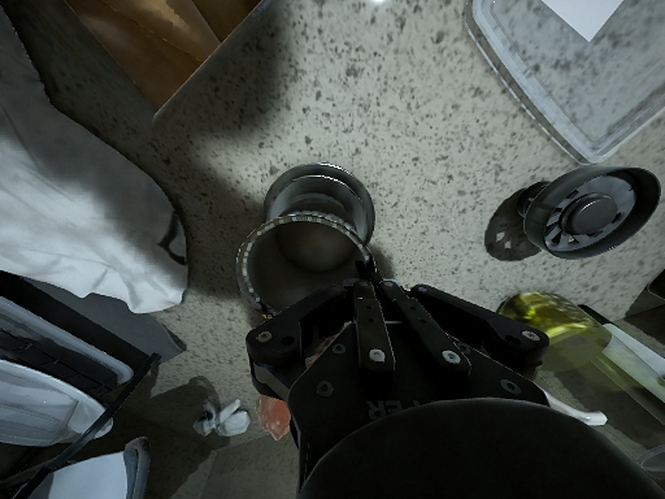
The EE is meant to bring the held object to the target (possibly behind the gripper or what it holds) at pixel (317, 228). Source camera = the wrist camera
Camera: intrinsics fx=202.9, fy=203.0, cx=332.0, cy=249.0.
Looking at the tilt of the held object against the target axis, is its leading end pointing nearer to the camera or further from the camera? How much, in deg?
1° further

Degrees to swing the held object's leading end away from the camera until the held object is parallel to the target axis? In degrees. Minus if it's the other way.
-1

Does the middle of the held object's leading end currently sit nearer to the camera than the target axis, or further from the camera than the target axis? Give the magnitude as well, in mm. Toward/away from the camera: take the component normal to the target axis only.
9.0 mm further
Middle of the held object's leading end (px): [316, 238]
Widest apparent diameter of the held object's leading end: 81 px
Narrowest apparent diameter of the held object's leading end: 73 px
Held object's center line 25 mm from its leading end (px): [314, 248]
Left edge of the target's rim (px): [268, 219]
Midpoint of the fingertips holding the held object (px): [362, 271]
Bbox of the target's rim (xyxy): [269, 177, 365, 268]
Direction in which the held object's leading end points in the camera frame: [0.02, -0.46, 0.89]

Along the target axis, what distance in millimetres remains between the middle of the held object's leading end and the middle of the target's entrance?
Can't tell exactly at this size: about 0 to 19 mm. A closer look would settle it.
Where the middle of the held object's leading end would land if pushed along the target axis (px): [316, 235]
